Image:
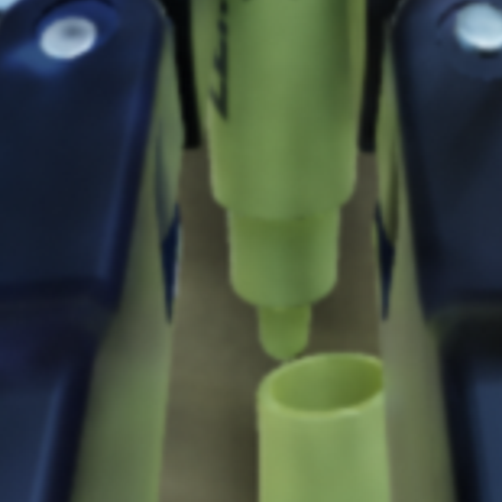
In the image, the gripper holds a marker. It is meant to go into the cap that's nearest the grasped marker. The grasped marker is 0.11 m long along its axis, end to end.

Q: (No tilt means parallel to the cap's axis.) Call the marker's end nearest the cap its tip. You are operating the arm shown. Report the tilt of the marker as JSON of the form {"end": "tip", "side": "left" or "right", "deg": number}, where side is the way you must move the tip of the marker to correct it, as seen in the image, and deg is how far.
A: {"end": "tip", "side": "right", "deg": 4}

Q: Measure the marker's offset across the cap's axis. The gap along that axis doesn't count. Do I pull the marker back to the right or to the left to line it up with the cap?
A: right

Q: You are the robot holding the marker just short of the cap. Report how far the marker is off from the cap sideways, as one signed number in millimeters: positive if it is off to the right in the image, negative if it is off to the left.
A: -5 mm

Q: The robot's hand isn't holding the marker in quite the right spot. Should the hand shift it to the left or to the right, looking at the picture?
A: It should shift it to the right.

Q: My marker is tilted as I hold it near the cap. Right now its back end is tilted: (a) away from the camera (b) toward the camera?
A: b

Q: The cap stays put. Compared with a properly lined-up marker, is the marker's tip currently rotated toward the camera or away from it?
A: The tip is rotated 13° away from the camera.
